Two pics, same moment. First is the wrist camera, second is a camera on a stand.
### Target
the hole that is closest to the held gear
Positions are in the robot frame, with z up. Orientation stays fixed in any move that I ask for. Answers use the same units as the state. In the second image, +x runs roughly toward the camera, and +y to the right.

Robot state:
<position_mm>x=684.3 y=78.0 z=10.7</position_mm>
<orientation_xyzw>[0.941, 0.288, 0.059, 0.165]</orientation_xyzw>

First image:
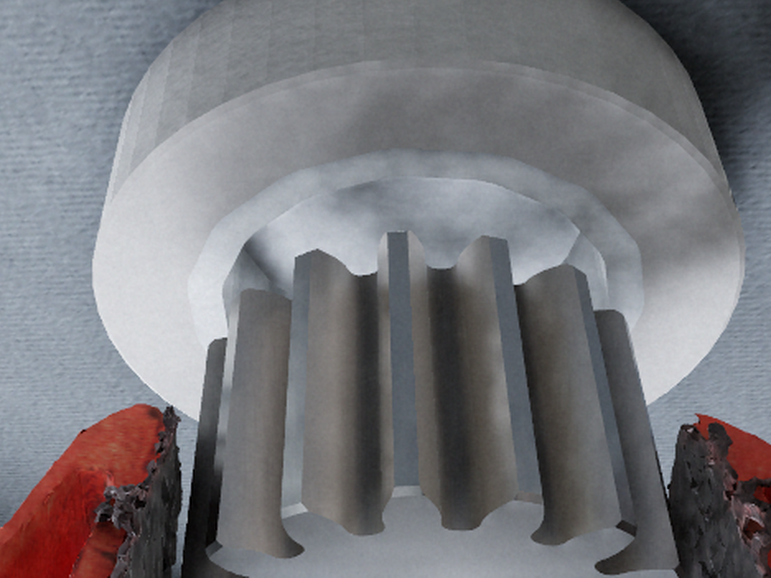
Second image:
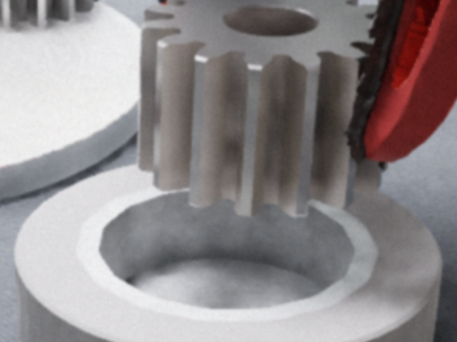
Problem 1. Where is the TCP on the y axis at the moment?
78.0 mm
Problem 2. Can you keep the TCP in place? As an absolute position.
x=684.3 y=78.0 z=10.7
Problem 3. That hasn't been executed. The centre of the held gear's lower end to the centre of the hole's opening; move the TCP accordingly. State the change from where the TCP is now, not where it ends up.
x=4.7 y=-5.8 z=-13.3
